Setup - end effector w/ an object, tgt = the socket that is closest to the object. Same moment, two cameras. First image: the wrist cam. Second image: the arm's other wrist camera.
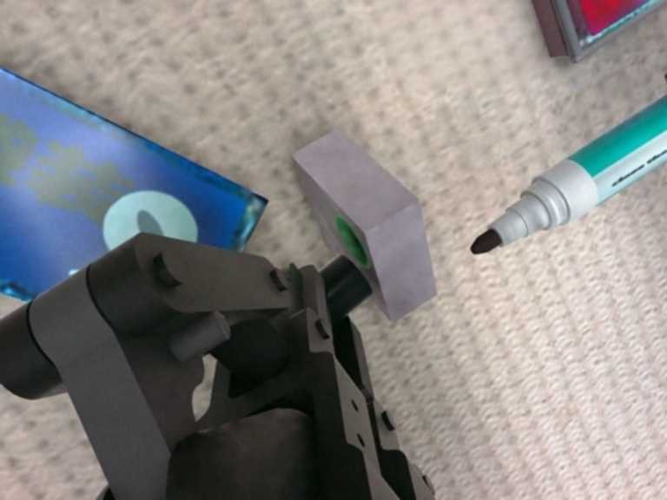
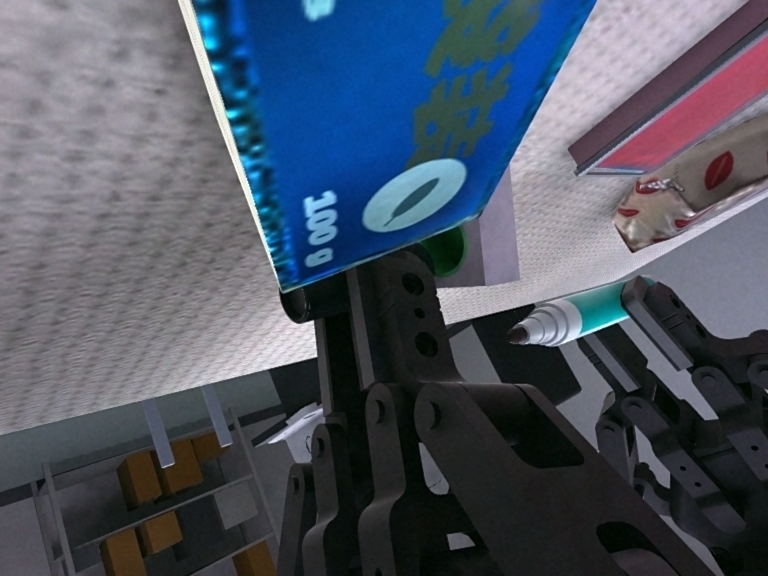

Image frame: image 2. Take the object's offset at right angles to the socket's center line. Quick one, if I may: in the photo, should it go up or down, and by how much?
Up, 5.9 mm
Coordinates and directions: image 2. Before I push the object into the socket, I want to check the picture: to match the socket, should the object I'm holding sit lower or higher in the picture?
higher
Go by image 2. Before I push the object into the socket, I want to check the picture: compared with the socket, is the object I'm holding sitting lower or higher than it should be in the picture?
lower
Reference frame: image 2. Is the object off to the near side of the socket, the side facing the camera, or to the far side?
far
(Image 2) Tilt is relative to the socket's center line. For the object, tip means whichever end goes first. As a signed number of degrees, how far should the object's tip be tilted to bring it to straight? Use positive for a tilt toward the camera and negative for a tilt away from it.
-4.8°
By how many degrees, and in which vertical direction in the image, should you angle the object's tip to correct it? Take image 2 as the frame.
4.8° down
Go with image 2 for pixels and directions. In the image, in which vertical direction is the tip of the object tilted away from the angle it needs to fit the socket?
Up
